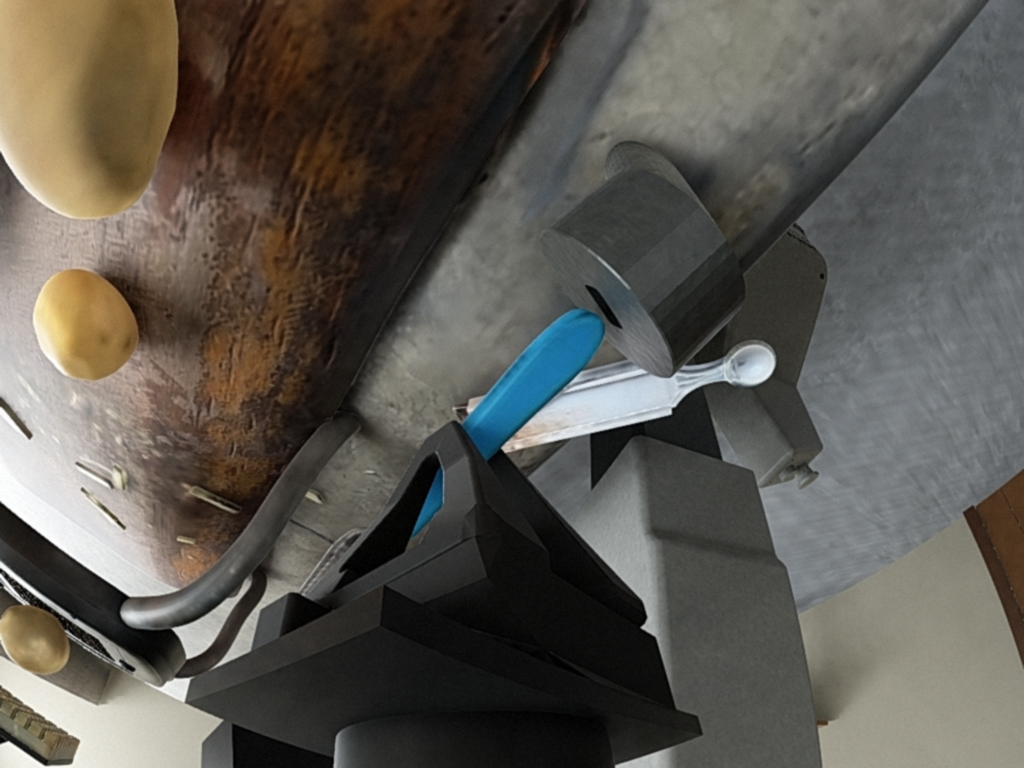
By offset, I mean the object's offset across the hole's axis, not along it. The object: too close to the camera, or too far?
Too far
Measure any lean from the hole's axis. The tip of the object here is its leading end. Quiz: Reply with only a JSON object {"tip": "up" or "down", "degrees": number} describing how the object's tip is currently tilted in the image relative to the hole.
{"tip": "up", "degrees": 4.9}
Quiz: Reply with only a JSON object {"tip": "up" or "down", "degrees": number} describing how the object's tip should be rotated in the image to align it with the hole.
{"tip": "down", "degrees": 4.9}
